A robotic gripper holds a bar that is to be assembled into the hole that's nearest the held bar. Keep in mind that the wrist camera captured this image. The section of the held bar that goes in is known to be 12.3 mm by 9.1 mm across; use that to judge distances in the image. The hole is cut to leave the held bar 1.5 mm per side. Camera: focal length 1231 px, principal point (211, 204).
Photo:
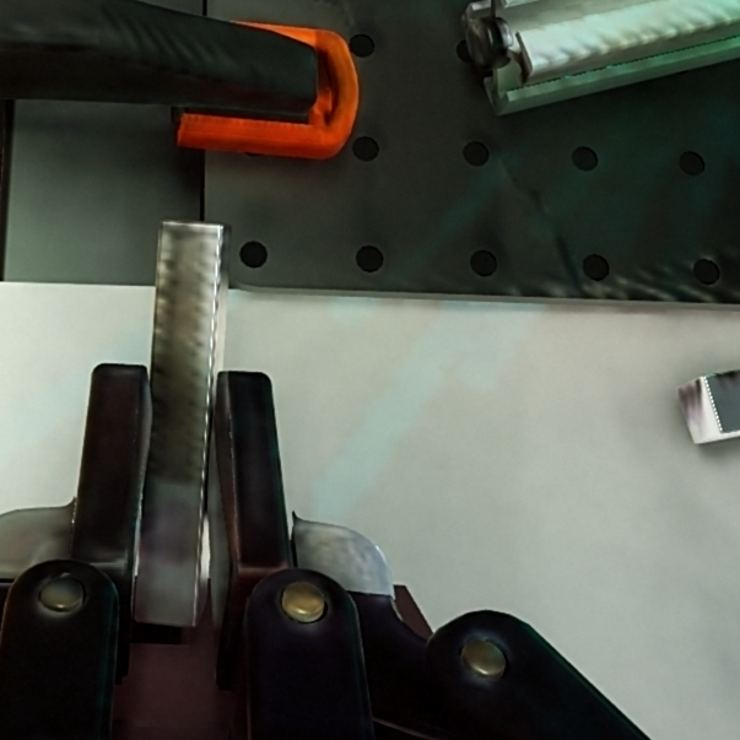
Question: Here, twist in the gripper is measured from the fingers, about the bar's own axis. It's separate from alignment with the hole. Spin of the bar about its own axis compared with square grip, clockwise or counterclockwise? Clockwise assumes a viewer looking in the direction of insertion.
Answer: clockwise
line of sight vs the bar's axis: 70°
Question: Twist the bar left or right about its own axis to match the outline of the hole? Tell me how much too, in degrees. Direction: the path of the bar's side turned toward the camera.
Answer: right, 13°
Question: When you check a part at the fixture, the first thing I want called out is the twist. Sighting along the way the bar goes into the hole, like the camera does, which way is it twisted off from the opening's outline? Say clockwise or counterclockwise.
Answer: clockwise
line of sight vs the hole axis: 65°
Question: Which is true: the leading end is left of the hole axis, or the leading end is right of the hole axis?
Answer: right
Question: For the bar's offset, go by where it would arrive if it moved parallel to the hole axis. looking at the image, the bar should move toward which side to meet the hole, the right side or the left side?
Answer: the left side
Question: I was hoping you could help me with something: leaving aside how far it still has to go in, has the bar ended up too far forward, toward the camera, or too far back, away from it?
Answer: forward
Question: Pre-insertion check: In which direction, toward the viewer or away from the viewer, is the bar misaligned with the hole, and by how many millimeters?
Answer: Toward the viewer, 4.7 mm
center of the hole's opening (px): (146, 619)
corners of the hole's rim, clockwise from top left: (105, 596), (183, 598), (190, 644), (106, 642)
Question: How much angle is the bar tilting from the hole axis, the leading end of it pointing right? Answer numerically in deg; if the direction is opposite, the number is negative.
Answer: 0
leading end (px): (170, 614)
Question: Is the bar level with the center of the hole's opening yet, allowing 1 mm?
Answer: no
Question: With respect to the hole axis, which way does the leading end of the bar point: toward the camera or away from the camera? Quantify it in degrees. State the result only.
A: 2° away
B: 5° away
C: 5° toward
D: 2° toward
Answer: C
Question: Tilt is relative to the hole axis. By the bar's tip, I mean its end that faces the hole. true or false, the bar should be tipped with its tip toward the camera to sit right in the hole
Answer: false
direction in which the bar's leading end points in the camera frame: [-0.07, 1.00, 0.02]
